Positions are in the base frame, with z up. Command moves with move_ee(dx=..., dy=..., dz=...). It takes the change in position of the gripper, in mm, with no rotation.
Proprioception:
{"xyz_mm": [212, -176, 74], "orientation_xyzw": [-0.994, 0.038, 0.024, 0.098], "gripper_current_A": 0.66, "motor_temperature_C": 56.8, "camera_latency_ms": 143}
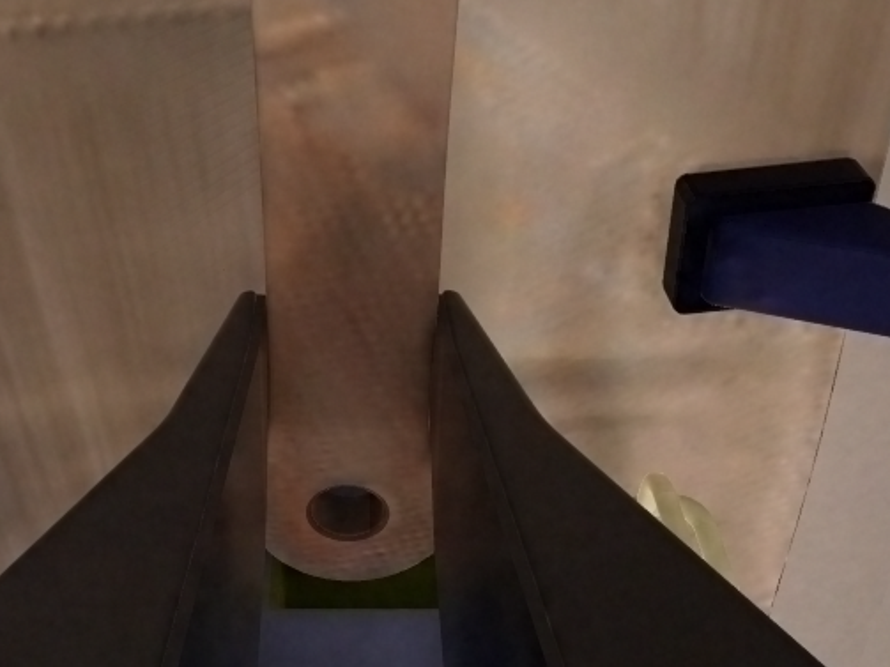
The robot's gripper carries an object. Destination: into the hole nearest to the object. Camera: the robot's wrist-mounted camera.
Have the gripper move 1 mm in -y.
move_ee(dx=0, dy=-1, dz=0)

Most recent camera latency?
143 ms
